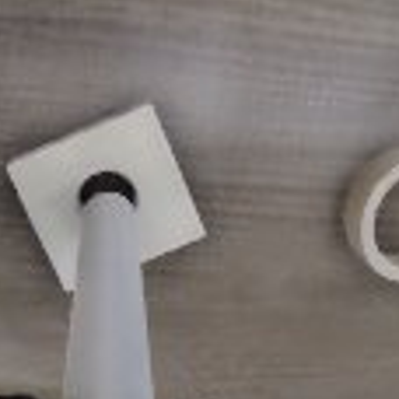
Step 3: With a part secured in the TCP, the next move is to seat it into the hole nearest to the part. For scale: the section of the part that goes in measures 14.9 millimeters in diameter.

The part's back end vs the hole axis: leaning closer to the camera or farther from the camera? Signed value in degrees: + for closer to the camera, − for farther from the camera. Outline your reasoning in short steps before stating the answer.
If it were straight, the part would be seen about 17° from end-on
It's seen about 22° from end-on
Its back end leans 22 - 17 = 5° farther from the camera, so its leading end points closer to the camera
So: -5

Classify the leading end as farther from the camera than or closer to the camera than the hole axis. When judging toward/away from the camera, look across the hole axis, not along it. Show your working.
Leading end at x=108, y=217, hole at x=107, y=200
Gap along the axis ≈ 9.1 mm
Pushed straight in, it lands at x=107, y=208
Its miss has a component of 7.3 px farther from the camera
Scale that way ≈ 3.33 px/mm
Offset = 7.3 / 3.33 = 2.2 mm
So: farther

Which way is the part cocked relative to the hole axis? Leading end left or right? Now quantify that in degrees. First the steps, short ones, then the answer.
Leading end at x=108, y=217
50 mm back along its center line: x=111, y=307
If it were straight, that would be at x=114, y=288
The difference has a component of 4.0 px left
At about 4.96 px/mm, that's 4.0 / 4.96 = 0.8 mm
Its back end leans asin(0.8 / 50) = 1° that way, so its leading end points right
So: 1° right

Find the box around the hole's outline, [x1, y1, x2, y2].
[77, 171, 136, 229]

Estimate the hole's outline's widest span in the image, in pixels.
60

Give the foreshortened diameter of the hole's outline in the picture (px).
57

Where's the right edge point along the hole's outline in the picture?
x=137, y=198

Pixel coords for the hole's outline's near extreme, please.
x=105, y=171

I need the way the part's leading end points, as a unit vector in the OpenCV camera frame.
[0.02, -0.21, 0.98]

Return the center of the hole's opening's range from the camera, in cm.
18.6 cm

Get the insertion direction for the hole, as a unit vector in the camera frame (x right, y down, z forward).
[0.02, -0.12, 0.99]
